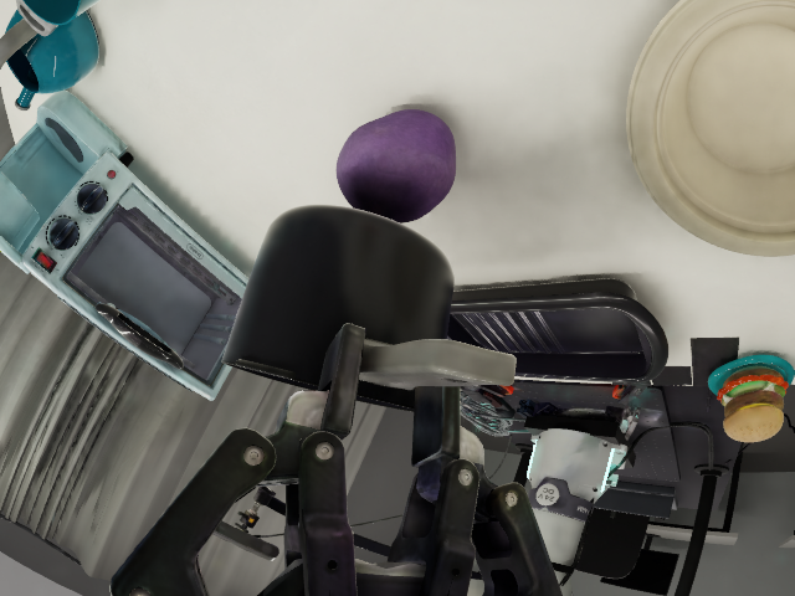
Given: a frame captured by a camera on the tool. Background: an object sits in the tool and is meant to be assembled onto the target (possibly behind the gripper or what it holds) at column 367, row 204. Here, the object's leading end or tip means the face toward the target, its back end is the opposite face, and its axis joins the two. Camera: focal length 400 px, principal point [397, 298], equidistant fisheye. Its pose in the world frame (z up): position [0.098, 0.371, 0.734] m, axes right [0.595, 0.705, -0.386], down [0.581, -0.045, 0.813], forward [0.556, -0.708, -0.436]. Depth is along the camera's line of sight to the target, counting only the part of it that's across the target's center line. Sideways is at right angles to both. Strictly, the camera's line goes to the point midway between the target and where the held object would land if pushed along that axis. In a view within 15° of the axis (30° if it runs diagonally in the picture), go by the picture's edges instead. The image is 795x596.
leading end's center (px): [363, 243]
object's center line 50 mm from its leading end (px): [338, 329]
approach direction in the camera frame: [0.39, -0.81, 0.44]
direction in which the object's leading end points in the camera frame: [0.24, -0.94, 0.23]
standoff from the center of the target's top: 21 mm
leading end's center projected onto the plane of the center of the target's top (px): [378, 217]
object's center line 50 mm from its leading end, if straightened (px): [321, 318]
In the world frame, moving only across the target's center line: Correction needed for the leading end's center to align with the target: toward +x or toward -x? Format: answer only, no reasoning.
-x
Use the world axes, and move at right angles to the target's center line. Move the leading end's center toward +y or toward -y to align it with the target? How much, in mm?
+y, 1 mm
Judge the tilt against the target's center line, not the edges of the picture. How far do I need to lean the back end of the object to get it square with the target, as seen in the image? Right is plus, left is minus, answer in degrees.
-13°
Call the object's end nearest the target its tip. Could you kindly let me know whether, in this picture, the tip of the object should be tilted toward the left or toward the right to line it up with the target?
The tip should be tilted toward the right.
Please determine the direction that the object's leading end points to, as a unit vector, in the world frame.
[-0.28, 0.05, -0.96]
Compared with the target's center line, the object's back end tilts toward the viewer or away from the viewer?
away
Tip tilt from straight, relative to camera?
10° toward the camera.
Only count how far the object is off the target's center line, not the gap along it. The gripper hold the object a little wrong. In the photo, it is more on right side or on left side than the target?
Right side
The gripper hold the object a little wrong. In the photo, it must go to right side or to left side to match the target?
Left side
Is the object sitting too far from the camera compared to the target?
Yes
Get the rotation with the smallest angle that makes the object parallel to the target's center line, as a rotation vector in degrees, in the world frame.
[-3, -16, 0]
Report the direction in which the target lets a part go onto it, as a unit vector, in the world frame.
[0.00, 0.00, -1.00]
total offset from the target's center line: 11 mm
